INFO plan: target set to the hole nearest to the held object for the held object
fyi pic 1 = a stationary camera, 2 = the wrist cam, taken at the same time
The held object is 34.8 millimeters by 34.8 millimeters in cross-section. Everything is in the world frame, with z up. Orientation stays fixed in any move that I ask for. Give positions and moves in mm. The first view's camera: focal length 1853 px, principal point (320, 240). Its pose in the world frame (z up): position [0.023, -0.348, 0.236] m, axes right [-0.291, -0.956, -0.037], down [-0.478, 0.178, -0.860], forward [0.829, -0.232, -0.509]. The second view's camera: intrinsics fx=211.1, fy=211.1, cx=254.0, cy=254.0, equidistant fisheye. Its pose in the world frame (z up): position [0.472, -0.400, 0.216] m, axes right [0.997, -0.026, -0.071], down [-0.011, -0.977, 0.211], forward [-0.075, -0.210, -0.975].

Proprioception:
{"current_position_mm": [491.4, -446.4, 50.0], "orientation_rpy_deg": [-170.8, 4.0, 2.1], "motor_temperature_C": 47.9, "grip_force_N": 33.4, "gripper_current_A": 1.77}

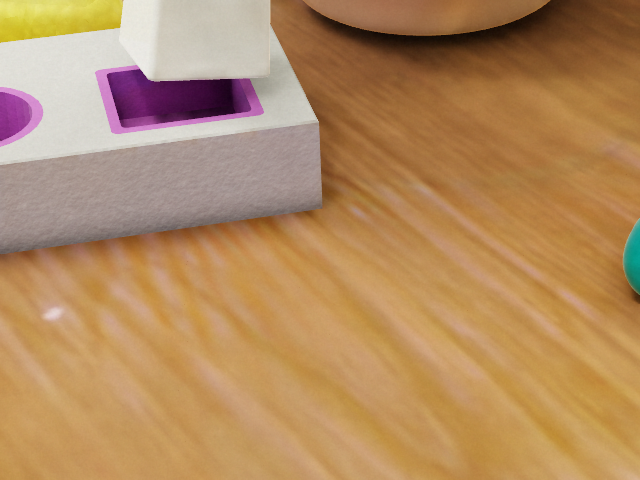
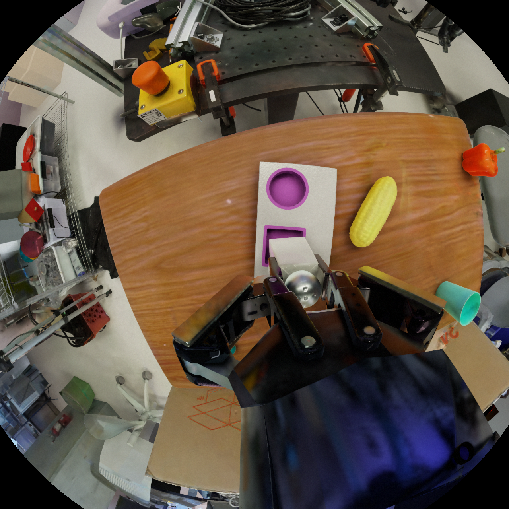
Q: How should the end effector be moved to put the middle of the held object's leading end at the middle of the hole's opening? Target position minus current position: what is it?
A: [-2.9, 5.8, -7.6]
